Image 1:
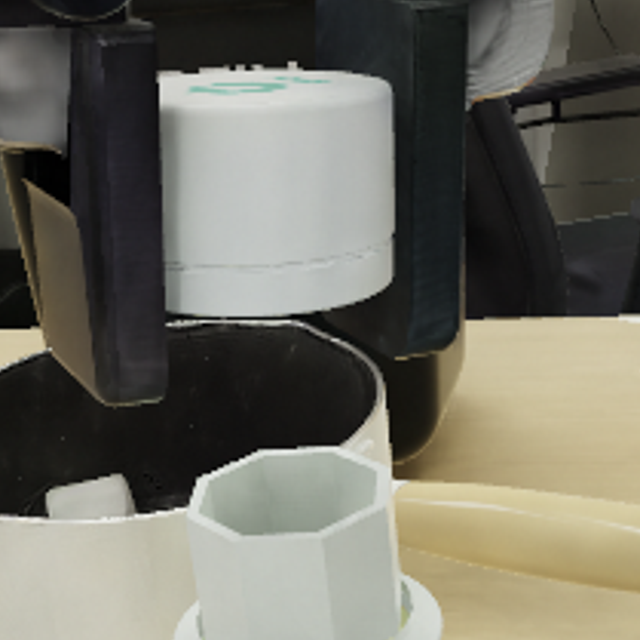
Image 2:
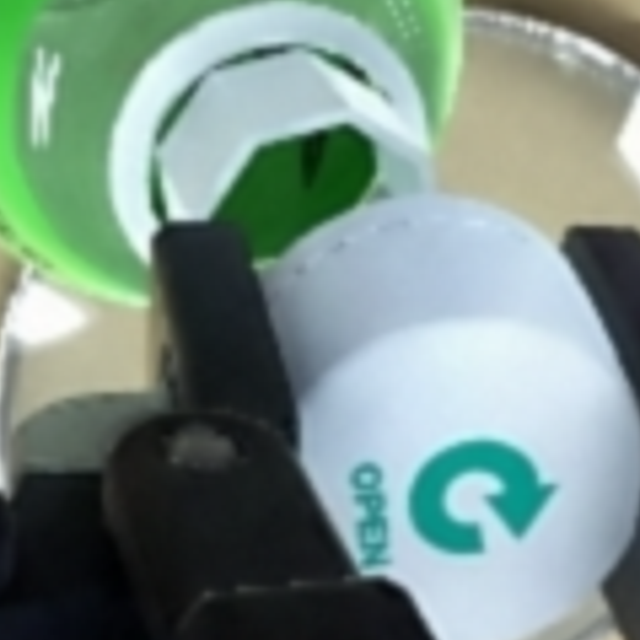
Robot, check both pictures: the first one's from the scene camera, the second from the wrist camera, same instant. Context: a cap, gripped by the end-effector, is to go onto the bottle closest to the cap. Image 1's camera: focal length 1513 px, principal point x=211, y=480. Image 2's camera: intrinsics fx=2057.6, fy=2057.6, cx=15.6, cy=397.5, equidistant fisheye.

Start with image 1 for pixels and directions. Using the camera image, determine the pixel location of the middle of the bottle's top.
x=287, y=491
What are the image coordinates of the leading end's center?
x=254, y=282
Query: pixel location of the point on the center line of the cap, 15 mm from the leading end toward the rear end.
x=250, y=141
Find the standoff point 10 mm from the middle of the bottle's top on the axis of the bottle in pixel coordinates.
x=278, y=412
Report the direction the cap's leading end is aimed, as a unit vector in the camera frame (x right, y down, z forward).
[0.04, 0.93, 0.36]
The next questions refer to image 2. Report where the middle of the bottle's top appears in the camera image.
x=321, y=234
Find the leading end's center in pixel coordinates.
x=412, y=360
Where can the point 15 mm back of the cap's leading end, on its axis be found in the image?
x=445, y=458
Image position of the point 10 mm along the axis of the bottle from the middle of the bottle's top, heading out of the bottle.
x=351, y=279
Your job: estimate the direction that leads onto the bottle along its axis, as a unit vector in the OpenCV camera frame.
[-0.13, -0.46, 0.88]
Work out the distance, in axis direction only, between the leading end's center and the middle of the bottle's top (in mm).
25
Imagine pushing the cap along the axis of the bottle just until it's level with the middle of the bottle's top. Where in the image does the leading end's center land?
x=330, y=237
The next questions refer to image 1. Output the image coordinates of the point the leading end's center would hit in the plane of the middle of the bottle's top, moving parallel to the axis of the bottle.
x=280, y=492
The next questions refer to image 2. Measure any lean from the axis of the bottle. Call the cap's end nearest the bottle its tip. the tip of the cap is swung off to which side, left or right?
right
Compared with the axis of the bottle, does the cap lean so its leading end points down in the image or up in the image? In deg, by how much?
2.7° up
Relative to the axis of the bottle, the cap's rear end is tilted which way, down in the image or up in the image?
Down
